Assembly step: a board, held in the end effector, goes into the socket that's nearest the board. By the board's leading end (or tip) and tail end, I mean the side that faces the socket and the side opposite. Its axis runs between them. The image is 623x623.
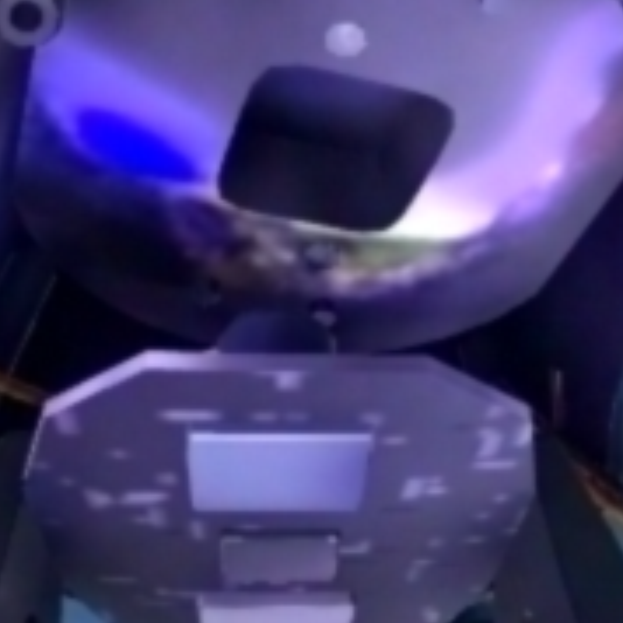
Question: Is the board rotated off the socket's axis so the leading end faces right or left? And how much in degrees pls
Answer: 0°

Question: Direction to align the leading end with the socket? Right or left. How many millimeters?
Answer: 6.2 mm right

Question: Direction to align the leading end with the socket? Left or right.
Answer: right

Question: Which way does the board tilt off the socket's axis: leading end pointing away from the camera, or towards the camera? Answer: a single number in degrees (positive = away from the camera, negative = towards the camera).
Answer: -1

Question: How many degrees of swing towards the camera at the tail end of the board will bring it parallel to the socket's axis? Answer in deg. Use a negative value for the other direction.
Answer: 1

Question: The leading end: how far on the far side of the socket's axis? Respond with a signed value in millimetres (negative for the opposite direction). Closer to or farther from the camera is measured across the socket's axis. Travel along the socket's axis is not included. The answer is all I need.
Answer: 12.6
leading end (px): [276, 335]
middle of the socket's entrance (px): [332, 155]
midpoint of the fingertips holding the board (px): [279, 469]
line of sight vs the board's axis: 55°
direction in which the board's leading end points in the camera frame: [-0.01, -0.75, 0.66]
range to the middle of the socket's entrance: 10.7 cm
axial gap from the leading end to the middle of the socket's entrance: 13.0 mm
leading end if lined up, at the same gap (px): [338, 254]
